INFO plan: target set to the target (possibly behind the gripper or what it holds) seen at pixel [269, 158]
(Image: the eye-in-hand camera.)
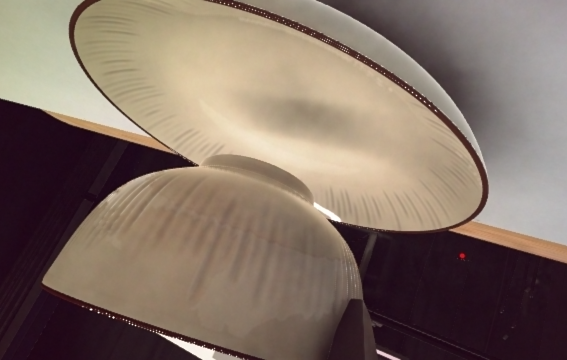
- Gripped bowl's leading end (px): [257, 184]
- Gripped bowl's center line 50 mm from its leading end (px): [219, 293]
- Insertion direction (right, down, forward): [0.37, -0.89, 0.28]
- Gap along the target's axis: 13.8 mm
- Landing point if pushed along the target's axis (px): [269, 159]
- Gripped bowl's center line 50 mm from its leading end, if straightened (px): [211, 290]
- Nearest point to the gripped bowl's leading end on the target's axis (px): [258, 184]

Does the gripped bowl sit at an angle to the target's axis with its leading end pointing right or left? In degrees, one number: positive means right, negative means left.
-4

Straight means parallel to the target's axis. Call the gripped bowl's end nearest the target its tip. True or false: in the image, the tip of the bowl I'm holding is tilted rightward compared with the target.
False

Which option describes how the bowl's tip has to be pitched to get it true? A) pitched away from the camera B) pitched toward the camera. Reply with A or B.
B

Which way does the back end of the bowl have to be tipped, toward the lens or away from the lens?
Away from the lens
